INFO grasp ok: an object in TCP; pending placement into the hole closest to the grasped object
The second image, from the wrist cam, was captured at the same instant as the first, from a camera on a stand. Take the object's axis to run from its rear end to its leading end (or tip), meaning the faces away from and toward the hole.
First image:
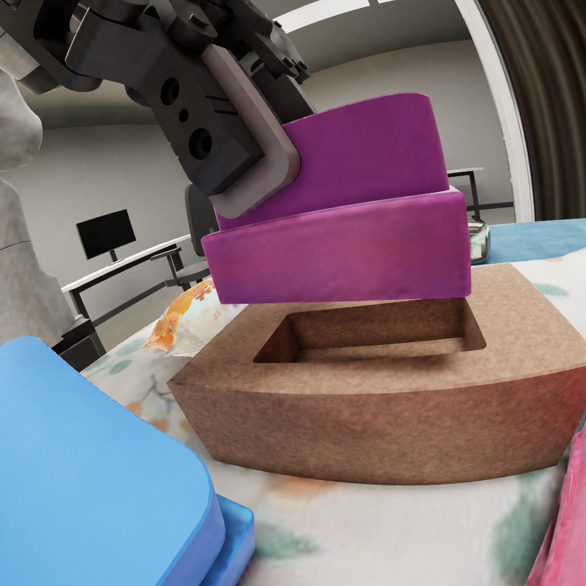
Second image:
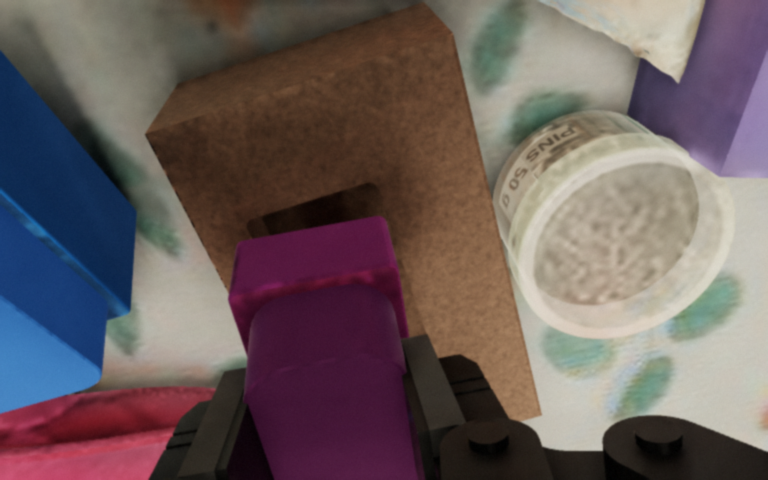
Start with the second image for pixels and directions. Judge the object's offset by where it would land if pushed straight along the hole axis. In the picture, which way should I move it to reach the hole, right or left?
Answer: right
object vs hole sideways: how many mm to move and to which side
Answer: 4.1 mm, right
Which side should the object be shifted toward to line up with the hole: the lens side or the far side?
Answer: the far side
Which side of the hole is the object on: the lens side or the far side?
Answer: the lens side
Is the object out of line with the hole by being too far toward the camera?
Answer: Yes
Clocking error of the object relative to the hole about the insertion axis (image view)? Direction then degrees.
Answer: CW 8 deg
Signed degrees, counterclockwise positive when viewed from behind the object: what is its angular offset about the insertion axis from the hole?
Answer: -8
